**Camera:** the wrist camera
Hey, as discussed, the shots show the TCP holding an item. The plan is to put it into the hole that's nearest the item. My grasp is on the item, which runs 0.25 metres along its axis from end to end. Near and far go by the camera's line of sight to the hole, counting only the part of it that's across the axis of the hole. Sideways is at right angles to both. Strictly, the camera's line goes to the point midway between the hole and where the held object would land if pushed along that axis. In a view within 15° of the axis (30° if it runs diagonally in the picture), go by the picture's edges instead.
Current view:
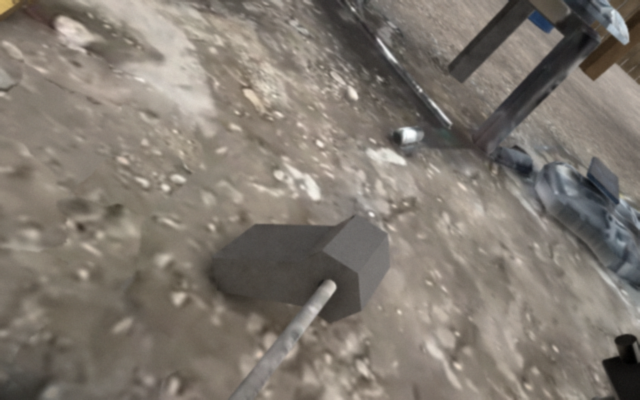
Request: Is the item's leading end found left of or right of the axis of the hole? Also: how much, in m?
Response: Right, 0.0007 m
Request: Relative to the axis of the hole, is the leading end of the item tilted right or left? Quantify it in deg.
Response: 0 degrees
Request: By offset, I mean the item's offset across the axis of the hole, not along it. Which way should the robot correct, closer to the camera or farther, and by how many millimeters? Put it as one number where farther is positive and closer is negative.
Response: +5.2 mm
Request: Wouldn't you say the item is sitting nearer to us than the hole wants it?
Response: Yes
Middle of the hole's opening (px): (326,288)
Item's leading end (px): (329,285)
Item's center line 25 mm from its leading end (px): (311,307)
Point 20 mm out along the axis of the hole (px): (312,305)
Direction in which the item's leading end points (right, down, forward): [0.39, -0.33, 0.86]
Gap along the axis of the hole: 0.0032 m
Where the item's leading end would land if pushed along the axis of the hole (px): (331,283)
